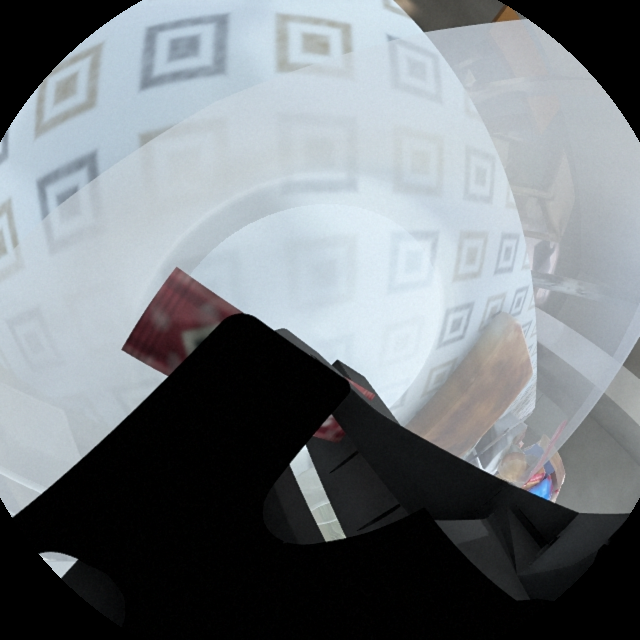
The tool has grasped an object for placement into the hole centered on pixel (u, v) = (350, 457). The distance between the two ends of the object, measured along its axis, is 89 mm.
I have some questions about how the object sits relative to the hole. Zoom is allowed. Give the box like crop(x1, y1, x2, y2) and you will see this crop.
crop(140, 180, 530, 570)
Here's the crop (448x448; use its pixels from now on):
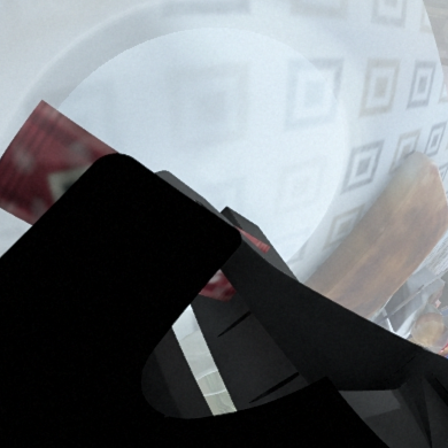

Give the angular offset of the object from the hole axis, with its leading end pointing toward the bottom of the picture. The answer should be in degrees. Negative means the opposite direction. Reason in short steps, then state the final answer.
Leading end at (249, 275)
50 mm back along its center line: (138, 225)
If it were straight, that would be at (139, 227)
The difference has a component of 1.8 px toward the top of the picture
At about 3.82 px/mm, that's 1.8 / 3.82 = 0.5 mm
Its tail end leans asin(0.5 / 50) = 1° that way, so its leading end points toward the bottom of the picture
Final answer: 1

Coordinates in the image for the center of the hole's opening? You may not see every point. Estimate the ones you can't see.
(242, 318)

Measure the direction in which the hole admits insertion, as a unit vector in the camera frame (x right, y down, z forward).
[0.66, 0.50, 0.57]

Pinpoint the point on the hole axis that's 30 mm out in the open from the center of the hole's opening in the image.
(184, 306)

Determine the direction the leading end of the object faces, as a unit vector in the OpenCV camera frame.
[0.66, 0.51, 0.55]

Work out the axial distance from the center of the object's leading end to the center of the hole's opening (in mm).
4.7 mm

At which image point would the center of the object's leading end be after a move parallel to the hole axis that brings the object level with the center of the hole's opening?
(255, 278)
